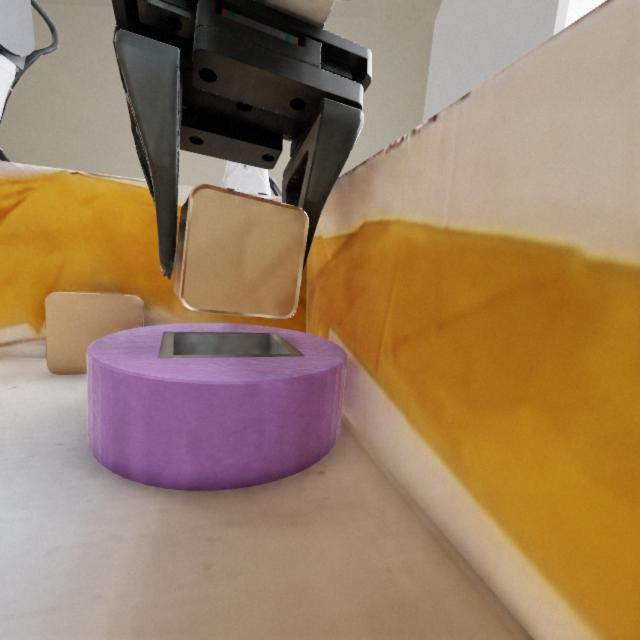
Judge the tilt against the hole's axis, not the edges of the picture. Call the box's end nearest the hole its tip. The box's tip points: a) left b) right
a
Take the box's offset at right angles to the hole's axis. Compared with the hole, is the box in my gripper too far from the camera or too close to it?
It's too close to the camera.
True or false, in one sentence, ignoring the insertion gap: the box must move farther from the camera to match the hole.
True, it must move farther from the camera.
